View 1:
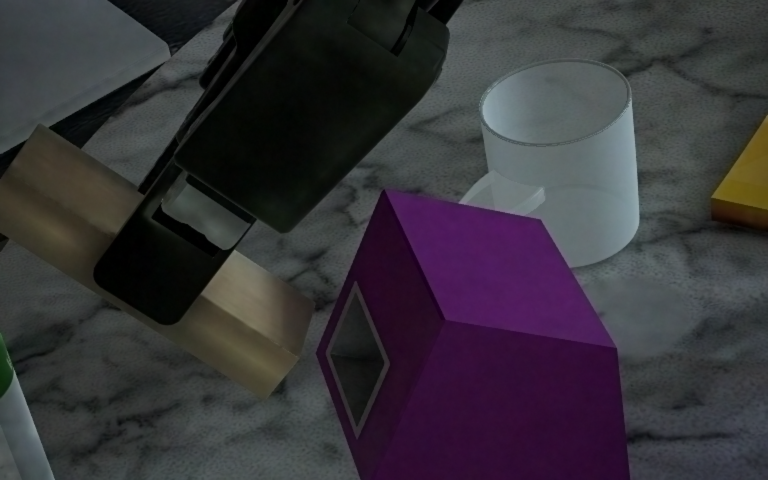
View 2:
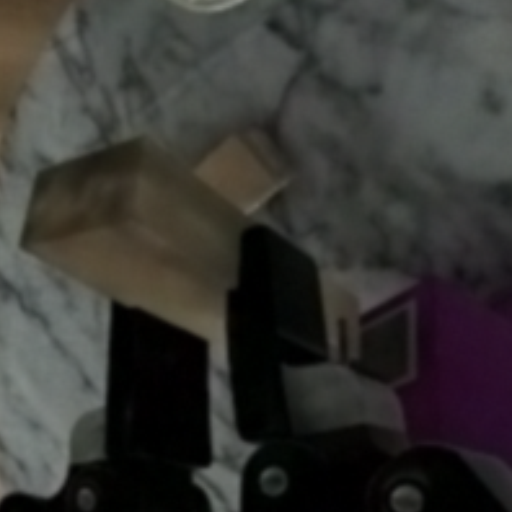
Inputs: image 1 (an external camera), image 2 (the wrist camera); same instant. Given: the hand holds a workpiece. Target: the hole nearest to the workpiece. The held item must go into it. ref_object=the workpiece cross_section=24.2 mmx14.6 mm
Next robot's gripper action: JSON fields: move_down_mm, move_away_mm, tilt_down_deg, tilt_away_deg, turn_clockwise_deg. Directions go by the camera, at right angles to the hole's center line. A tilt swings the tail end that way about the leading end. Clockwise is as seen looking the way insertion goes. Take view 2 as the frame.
{"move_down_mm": -0.3, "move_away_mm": -0.7, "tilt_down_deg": 1, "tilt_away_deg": 25, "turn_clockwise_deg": -5}

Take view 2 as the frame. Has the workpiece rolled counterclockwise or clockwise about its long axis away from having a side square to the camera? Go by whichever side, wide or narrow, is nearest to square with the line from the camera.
counterclockwise

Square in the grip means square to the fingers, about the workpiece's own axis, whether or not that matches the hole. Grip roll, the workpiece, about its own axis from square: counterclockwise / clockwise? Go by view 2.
clockwise
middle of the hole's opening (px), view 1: (356, 358)
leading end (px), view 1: (291, 351)
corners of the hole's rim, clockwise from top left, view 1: (355, 291), (384, 363), (356, 427), (329, 353)
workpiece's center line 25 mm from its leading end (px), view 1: (199, 291)
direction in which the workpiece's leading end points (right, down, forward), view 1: [0.82, 0.54, 0.19]
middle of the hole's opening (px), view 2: (364, 361)
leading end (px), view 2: (311, 336)
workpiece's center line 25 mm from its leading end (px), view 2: (253, 303)
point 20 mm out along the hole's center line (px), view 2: (301, 329)
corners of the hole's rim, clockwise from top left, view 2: (326, 349), (407, 307), (408, 375), (321, 411)
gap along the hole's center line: 16.3 mm
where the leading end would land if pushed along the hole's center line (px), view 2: (362, 361)
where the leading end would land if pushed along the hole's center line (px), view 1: (356, 360)

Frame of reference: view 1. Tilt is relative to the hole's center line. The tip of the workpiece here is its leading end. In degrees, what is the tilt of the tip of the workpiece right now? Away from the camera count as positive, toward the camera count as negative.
-9°

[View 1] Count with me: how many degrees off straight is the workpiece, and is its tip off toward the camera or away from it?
9 degrees, toward the camera.
